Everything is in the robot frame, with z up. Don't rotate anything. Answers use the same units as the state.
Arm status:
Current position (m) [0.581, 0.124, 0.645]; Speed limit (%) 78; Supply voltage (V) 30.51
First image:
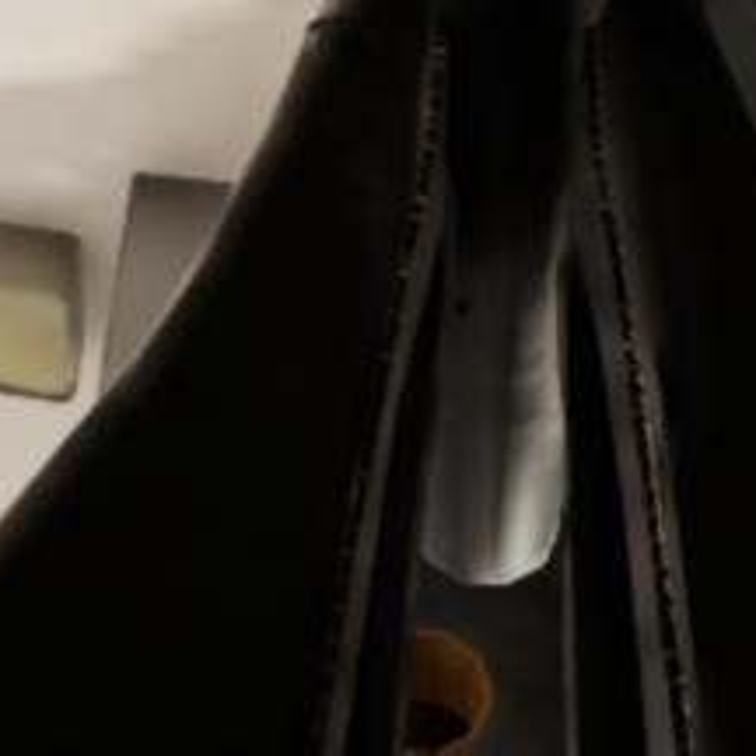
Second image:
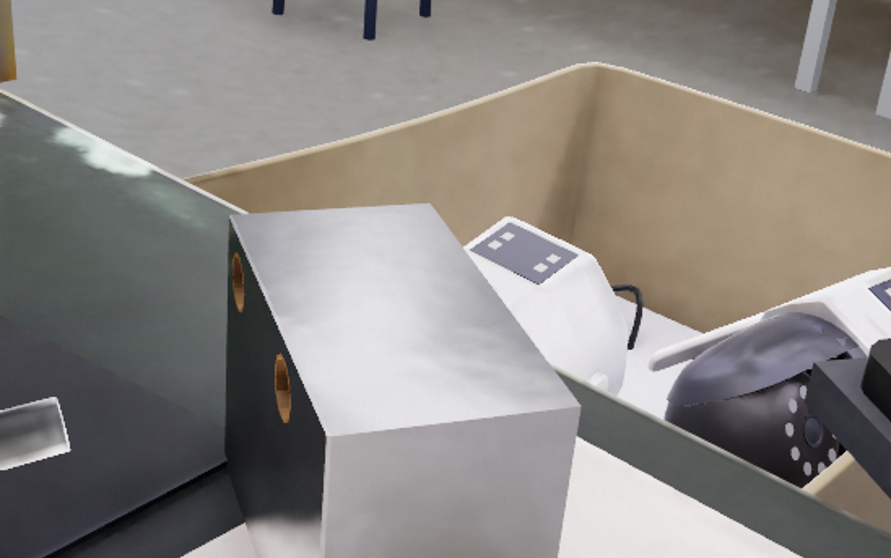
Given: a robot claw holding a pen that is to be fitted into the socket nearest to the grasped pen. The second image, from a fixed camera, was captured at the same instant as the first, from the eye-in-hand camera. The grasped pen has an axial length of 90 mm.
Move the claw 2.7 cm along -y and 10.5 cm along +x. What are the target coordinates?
[0.686, 0.097, 0.645]
